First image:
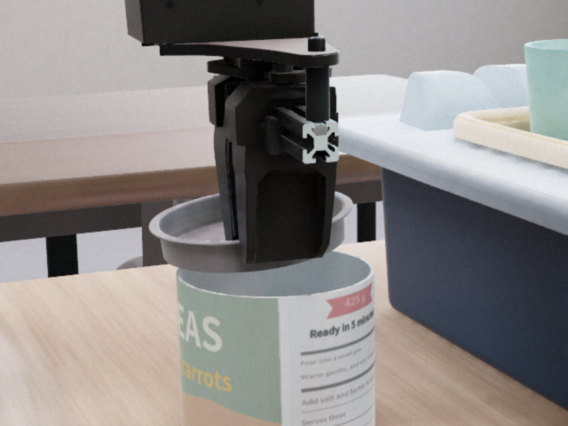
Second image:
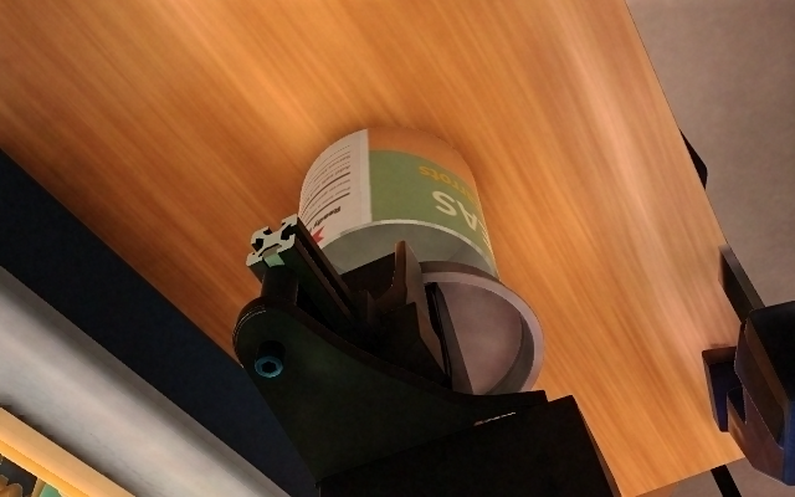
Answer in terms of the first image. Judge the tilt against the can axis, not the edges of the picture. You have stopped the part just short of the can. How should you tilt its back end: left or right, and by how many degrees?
Right, 5°
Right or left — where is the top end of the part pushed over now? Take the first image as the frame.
It is pushed over to the left.
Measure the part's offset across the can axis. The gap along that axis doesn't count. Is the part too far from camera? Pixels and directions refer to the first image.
Yes
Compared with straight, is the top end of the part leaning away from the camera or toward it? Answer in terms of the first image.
Toward
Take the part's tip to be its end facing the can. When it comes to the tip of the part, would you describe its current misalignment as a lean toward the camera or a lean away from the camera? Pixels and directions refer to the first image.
Away
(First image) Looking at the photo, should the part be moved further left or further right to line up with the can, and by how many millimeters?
Further right, 6 mm
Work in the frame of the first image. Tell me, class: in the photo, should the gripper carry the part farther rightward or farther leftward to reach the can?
It should carry it farther rightward.
